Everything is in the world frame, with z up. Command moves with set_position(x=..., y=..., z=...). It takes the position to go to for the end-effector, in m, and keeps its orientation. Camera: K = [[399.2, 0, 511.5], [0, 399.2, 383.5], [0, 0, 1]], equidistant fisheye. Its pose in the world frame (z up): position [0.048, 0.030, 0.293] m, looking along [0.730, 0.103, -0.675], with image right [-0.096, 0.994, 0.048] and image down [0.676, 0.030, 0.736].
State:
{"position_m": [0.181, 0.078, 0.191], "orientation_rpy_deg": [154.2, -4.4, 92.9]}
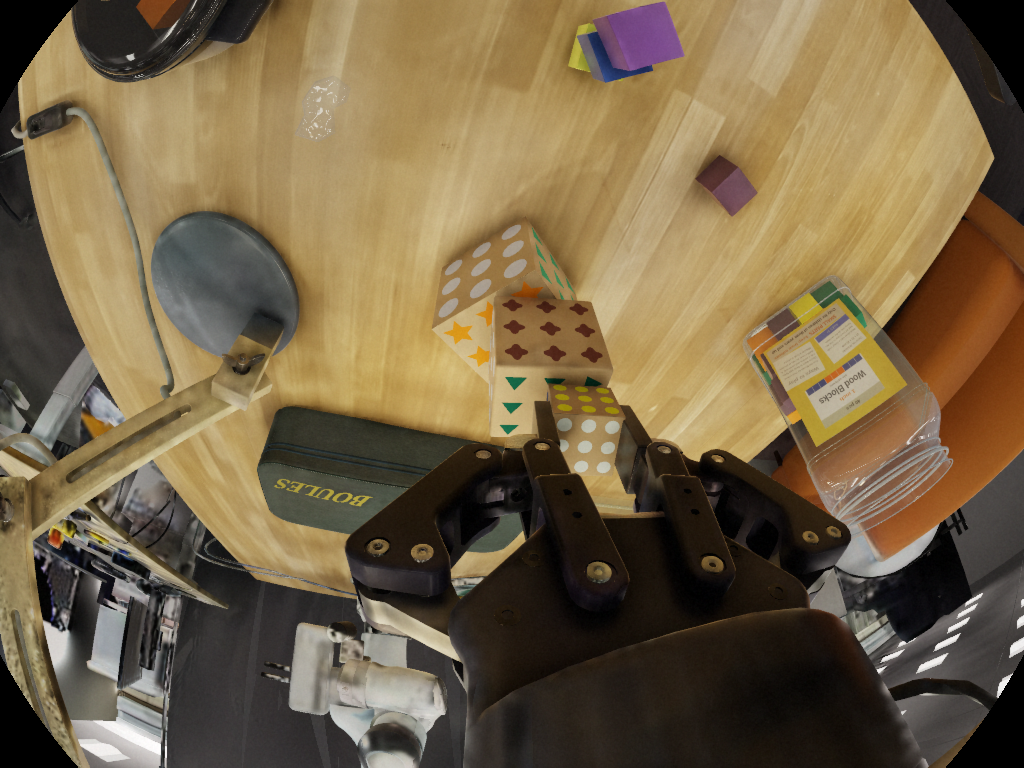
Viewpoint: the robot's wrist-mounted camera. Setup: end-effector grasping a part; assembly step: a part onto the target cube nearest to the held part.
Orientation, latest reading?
[154.2, -4.4, 92.9]

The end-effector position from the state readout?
[0.181, 0.078, 0.191]

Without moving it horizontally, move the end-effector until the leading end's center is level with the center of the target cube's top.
set_position(x=0.181, y=0.078, z=0.183)

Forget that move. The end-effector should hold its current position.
set_position(x=0.181, y=0.078, z=0.191)
